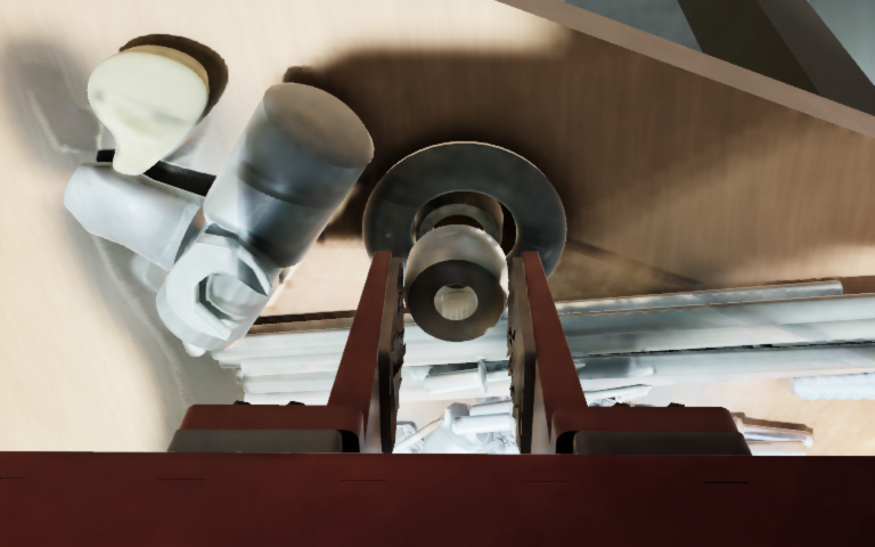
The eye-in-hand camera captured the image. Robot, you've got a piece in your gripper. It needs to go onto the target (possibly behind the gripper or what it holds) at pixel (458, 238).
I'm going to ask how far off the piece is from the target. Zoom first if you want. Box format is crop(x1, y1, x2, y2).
crop(320, 50, 650, 380)
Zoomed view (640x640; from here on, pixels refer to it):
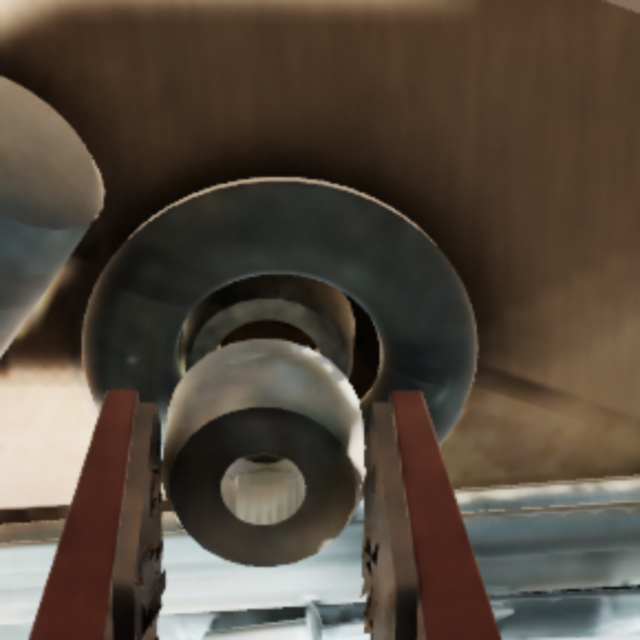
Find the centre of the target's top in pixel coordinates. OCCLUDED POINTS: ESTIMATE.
[267, 365]
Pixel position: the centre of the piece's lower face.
[264, 426]
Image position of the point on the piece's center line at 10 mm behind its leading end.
[263, 470]
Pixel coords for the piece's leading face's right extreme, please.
[362, 429]
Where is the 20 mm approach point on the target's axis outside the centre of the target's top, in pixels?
[265, 458]
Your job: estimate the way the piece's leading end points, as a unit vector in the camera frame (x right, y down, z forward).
[0.03, -0.49, 0.87]
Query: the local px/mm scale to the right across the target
7.7
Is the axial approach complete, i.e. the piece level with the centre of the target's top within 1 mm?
no
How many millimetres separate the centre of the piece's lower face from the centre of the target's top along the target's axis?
25.6 mm
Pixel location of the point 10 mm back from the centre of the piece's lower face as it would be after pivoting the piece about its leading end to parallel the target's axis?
[263, 480]
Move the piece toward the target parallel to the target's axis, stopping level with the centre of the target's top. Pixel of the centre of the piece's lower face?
[267, 306]
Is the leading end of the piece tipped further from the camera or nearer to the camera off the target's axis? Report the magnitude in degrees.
further, 7°
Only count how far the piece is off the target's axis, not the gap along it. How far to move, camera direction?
9.0 mm away from the camera.
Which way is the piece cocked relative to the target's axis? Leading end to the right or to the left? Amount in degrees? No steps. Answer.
0°
